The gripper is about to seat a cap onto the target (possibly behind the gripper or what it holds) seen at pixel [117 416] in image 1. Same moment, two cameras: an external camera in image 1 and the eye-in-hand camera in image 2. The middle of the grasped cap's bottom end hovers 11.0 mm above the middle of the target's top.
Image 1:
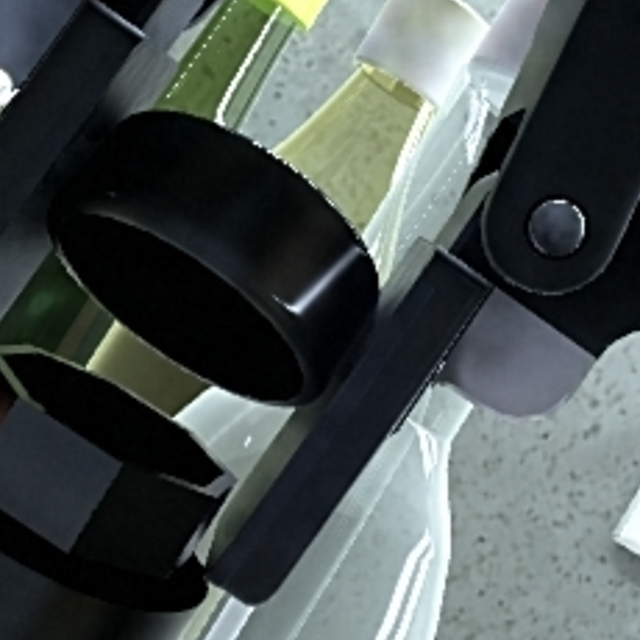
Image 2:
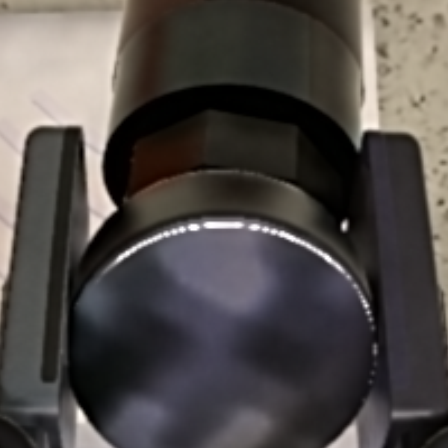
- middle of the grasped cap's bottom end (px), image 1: (178, 313)
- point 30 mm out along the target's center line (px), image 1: (284, 149)
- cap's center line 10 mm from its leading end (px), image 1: (234, 238)
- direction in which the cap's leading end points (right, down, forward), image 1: [-0.48, 0.74, -0.47]
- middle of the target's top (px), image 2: (227, 242)
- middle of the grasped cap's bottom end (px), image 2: (220, 303)
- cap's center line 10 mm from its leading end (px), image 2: (221, 349)
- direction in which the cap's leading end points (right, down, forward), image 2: [-0.01, -0.38, 0.92]
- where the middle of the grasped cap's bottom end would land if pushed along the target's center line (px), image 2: (225, 226)
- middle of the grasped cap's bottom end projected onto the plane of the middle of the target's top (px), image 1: (118, 409)
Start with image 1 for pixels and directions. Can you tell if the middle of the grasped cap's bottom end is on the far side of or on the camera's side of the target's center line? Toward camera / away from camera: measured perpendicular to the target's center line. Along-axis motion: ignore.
far side
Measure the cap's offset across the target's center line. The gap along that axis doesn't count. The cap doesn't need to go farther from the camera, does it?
No, it doesn't.
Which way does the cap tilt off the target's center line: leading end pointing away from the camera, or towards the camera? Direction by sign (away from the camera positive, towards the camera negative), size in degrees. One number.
-25.7
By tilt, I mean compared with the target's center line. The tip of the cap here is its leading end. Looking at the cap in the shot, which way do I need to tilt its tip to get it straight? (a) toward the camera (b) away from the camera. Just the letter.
b
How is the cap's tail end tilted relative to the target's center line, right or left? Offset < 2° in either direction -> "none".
right
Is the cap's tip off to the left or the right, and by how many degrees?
The left, 4.3°
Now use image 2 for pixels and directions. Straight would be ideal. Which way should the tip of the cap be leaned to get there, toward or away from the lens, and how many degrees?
Toward the lens, 25.9°
